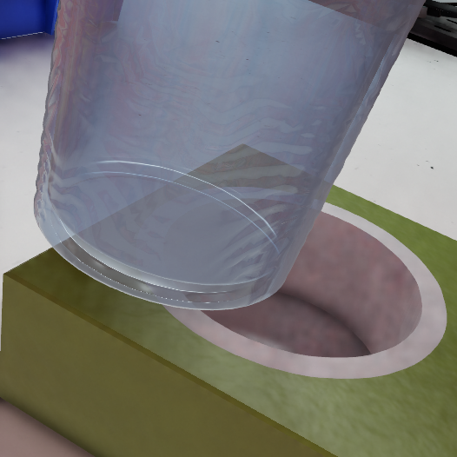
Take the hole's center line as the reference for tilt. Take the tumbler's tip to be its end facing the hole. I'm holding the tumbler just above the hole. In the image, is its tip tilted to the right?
No
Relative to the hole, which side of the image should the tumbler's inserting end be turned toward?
Right
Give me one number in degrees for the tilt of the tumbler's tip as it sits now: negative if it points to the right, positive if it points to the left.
+5.5°
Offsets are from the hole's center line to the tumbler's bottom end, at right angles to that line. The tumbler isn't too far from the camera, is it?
No, it isn't.
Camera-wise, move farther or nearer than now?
Farther
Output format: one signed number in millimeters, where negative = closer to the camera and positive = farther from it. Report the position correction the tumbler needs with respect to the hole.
7.4
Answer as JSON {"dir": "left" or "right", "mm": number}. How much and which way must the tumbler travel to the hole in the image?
{"dir": "right", "mm": 36.1}
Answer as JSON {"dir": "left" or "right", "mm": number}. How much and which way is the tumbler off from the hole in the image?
{"dir": "left", "mm": 36.1}
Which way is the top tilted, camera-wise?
Away from the camera.
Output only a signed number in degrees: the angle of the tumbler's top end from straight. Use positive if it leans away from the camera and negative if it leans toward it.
4.0
